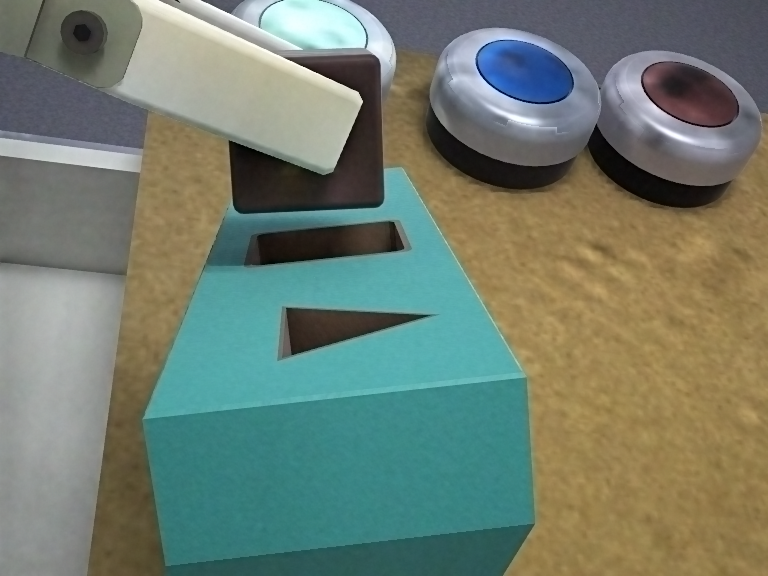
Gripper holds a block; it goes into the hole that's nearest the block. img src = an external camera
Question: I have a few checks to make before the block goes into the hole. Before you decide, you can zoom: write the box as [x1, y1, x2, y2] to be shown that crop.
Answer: [130, 10, 460, 340]
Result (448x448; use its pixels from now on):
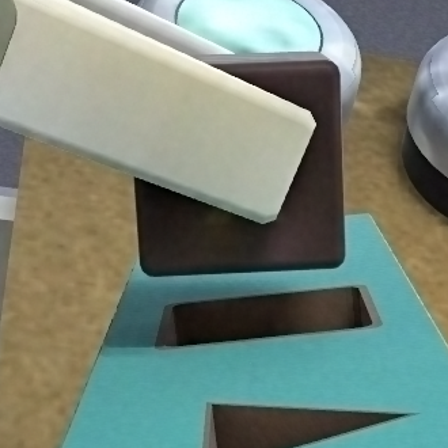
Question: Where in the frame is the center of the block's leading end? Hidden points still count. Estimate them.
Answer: (242, 256)
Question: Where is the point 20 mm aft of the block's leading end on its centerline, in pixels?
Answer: (236, 133)
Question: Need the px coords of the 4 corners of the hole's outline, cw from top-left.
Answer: (173, 304), (357, 285), (374, 326), (163, 348)
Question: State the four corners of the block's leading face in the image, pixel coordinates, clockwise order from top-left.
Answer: (150, 244), (330, 236), (346, 270), (140, 280)
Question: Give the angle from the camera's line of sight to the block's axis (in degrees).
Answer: 79.4
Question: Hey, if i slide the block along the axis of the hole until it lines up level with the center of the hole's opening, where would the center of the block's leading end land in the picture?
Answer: (250, 325)
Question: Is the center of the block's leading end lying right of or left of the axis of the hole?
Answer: Left
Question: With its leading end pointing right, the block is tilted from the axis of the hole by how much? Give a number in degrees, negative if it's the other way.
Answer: -3.4
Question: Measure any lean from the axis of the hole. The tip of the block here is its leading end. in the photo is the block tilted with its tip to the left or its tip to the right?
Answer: left
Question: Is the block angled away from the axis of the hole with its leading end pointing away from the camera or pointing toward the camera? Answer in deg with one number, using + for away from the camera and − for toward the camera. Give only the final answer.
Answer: 0.8
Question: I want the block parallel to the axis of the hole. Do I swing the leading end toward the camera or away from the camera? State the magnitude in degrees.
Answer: 0.8 degrees toward
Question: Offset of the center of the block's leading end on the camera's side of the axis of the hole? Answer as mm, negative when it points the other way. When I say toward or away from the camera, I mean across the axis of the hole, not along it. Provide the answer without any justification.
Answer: 7.0
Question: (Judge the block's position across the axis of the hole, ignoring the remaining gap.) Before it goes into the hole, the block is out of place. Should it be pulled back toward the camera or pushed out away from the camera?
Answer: Pushed out
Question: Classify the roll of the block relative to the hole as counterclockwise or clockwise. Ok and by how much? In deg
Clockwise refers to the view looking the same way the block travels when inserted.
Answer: 0.9 degrees counterclockwise
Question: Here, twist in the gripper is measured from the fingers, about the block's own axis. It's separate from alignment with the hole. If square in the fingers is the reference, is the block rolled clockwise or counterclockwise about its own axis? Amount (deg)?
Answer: 5.0 degrees counterclockwise
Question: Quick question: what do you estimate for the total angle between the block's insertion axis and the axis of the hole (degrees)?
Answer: 3.5
